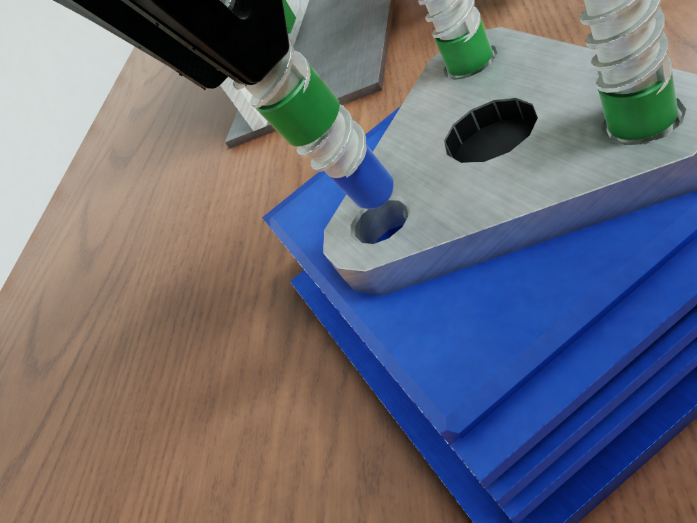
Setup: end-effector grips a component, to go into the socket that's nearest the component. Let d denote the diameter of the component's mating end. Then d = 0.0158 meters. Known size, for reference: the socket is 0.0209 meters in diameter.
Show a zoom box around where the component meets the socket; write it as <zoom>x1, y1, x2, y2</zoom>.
<zoom>230, 50, 500, 320</zoom>
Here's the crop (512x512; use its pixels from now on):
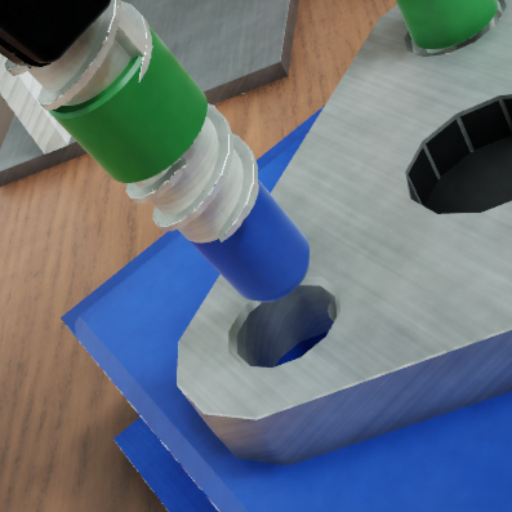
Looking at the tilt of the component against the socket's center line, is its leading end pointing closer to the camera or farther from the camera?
Farther
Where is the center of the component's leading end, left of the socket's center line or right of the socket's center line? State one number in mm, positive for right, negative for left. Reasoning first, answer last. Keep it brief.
Leading end at (279, 273), socket at (282, 321)
Gap along the axis ≈ 10.0 mm
Pushed straight in, it lands at (302, 310)
Its miss has a component of 22.2 px right
Scale that way ≈ 5.31 px/mm
Offset = 22.2 / 5.31 = 4.2 mm
=> 4.2
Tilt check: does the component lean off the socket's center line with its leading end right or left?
Right
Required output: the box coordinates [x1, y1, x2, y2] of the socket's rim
[231, 278, 337, 366]
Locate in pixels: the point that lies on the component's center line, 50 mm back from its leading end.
(114, 87)
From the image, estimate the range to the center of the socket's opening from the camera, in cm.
21.9 cm
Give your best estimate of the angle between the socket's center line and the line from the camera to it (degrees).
53 deg
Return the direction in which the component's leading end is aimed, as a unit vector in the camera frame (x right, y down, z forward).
[0.54, 0.50, 0.68]
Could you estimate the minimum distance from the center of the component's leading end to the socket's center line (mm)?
4.2 mm
